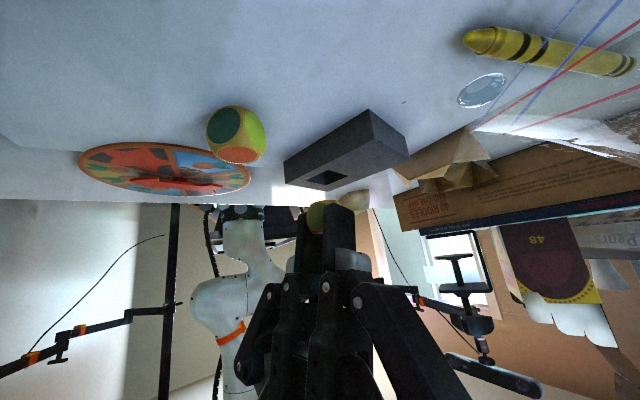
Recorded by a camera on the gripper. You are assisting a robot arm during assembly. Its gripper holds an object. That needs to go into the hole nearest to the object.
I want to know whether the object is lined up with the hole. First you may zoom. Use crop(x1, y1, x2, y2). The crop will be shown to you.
crop(270, 150, 370, 250)
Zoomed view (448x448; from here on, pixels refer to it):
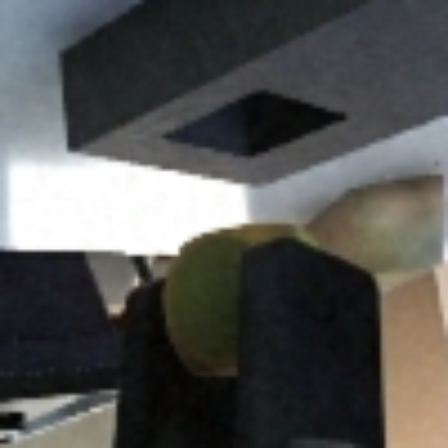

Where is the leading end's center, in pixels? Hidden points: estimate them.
(243, 239)

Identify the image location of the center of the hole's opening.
(255, 127)

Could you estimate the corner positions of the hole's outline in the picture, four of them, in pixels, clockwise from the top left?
(157, 137), (260, 89), (351, 116), (250, 158)

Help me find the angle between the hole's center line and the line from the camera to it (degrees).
70

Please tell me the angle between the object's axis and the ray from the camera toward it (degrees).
76

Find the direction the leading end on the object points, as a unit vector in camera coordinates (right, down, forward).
[-0.12, -0.96, 0.26]

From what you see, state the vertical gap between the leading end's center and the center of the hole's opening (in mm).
17.1

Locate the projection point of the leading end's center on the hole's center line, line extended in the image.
(270, 235)

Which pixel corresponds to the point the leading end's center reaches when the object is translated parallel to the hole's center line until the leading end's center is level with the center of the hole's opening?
(229, 131)

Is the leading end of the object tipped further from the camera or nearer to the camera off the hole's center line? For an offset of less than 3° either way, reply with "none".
none

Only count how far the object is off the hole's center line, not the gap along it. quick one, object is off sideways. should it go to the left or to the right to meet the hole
to the right

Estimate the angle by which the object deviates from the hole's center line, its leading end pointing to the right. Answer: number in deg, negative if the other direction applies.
0

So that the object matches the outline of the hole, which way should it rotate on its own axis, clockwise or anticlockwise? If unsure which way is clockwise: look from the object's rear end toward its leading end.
anticlockwise
